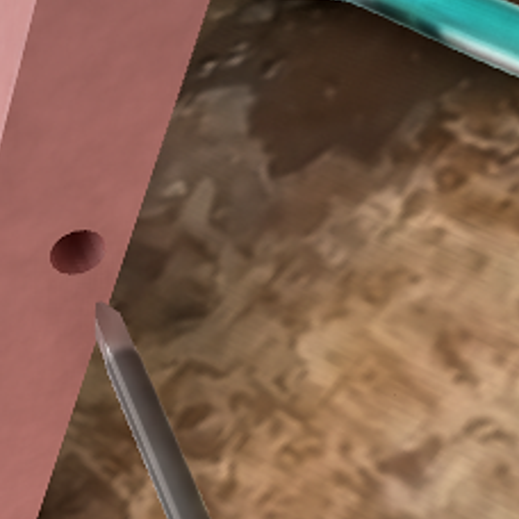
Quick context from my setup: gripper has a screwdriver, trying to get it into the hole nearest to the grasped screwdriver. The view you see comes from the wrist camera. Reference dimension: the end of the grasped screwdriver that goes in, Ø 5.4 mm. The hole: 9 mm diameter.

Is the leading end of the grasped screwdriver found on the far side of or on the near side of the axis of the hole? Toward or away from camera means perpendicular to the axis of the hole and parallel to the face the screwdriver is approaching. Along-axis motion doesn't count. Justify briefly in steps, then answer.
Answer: Leading end at (98, 303), hole at (78, 252)
Gap along the axis ≈ 8.5 mm
Pushed straight in, it lands at (82, 267)
Its miss has a component of 14.9 px to the far side
Scale that way ≈ 4.67 px/mm
Offset = 14.9 / 4.67 = 3.2 mm
=> far side

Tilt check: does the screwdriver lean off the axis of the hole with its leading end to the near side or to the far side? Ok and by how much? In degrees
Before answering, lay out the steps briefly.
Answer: If it were straight, the screwdriver would be seen about 47° from end-on
It's seen about 42° from end-on
Its back end leans 47 - 42 = 5° to the near side, so its leading end points to the far side
=> far side, 5 deg

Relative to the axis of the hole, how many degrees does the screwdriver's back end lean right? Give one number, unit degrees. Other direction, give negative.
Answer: -1
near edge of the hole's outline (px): (69, 232)
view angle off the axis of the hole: 45 deg
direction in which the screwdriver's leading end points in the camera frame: [-0.38, -0.71, 0.60]
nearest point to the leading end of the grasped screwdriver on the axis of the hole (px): (94, 289)
